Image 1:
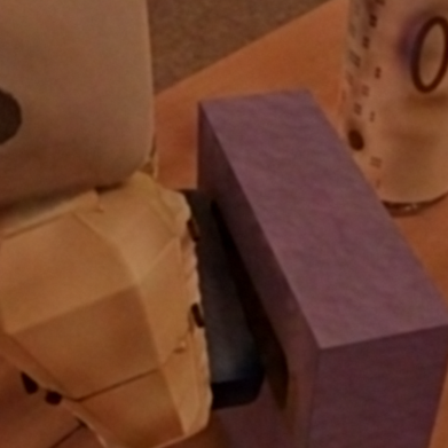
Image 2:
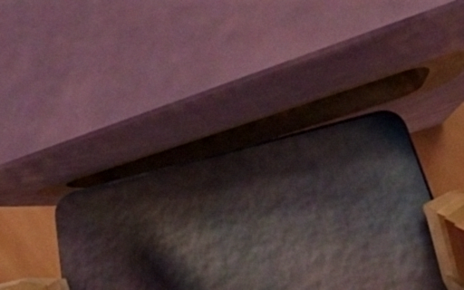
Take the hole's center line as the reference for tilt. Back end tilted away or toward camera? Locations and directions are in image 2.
toward
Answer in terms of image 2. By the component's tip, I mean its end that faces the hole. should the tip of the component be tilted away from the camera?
no
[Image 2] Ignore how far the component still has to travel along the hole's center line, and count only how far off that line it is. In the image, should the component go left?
No
